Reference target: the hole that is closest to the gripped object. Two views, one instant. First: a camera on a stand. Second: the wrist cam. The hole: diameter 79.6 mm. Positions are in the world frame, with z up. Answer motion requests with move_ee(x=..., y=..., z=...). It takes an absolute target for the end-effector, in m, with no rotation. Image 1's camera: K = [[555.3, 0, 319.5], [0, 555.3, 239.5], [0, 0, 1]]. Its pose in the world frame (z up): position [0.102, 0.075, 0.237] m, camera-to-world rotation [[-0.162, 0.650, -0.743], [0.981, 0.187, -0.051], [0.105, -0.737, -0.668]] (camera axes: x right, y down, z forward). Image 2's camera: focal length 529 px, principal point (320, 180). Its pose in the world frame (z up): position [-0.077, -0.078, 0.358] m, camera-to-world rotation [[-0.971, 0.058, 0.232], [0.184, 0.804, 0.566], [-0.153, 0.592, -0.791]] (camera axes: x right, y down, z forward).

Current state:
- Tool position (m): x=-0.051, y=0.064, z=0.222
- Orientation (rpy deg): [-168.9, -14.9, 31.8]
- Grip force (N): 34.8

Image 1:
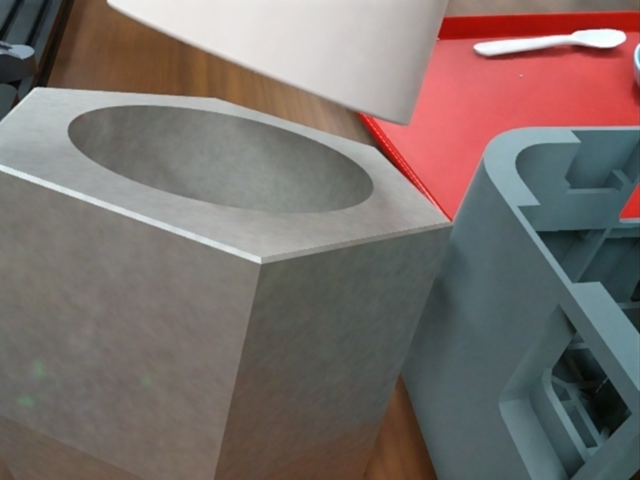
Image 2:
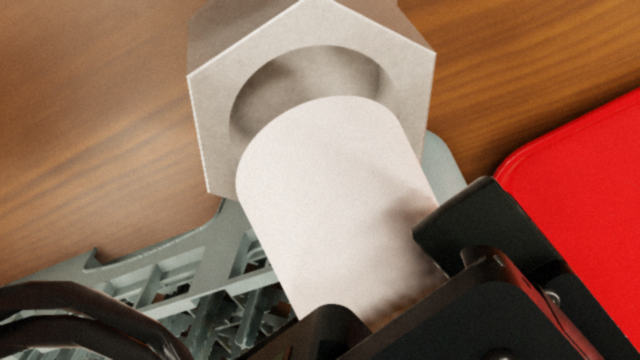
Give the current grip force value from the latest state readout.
34.8 N
